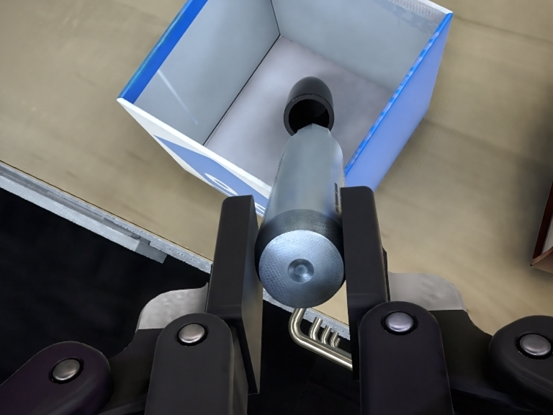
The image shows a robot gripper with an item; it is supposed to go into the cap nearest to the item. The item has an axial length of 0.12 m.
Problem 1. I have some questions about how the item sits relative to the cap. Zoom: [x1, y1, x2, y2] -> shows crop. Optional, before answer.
[230, 70, 380, 220]
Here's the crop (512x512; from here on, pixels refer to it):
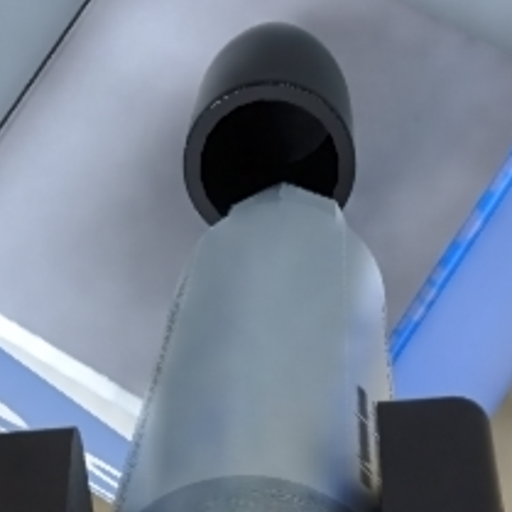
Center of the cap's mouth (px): (269, 167)
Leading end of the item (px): (286, 255)
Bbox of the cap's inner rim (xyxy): [199, 99, 339, 233]
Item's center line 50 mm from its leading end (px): (272, 379)
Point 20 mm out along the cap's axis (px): (265, 216)
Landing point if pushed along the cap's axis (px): (290, 163)
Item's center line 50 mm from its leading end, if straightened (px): (277, 435)

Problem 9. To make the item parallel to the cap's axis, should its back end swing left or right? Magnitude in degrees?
Right, 1 degree

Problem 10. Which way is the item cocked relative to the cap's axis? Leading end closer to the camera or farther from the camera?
Farther
